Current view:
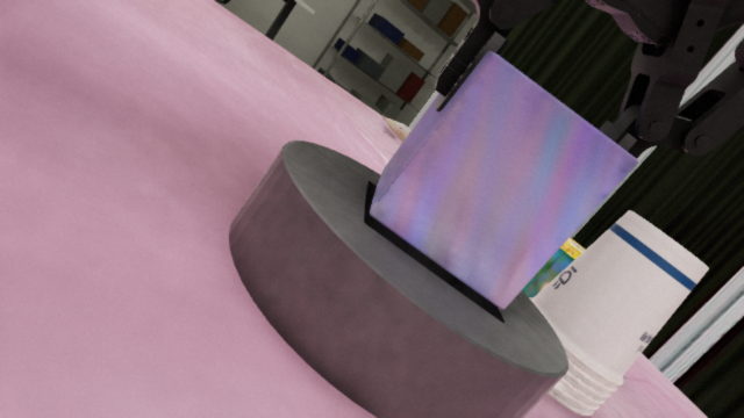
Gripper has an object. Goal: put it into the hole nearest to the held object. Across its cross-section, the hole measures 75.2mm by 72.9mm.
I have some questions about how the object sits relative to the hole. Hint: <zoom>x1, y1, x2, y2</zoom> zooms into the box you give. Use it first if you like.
<zoom>280, 40, 640, 400</zoom>
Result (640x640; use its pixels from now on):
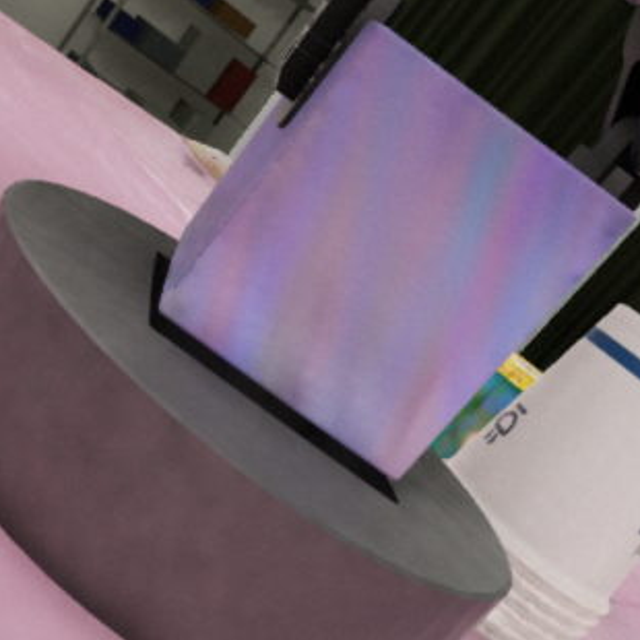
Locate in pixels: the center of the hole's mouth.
(263, 362)
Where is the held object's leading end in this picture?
(276, 341)
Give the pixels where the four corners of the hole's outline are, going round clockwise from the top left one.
(157, 250), (351, 390), (399, 506), (141, 322)
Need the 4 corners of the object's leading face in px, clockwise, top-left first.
(182, 230), (372, 366), (396, 484), (147, 309)
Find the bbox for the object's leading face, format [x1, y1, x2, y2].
[147, 230, 396, 484]
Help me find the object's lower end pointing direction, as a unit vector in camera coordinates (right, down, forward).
[-0.57, 0.76, 0.33]
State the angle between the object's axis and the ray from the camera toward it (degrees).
73°
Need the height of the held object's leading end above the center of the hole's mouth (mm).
6.4 mm
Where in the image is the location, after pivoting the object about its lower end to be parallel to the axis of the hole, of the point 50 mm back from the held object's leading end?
(401, 186)
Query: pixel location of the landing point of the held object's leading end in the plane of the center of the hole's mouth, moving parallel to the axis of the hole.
(261, 360)
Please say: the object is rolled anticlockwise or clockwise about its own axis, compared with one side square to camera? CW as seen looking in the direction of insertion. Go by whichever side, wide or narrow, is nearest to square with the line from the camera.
anticlockwise
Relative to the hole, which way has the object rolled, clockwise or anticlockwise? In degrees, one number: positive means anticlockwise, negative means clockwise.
-2
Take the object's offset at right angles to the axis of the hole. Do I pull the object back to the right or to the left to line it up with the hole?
right
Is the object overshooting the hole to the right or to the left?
left
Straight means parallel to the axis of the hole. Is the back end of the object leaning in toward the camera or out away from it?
toward
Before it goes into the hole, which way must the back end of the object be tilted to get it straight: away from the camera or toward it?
The back end must be tilted 5° away from the camera.
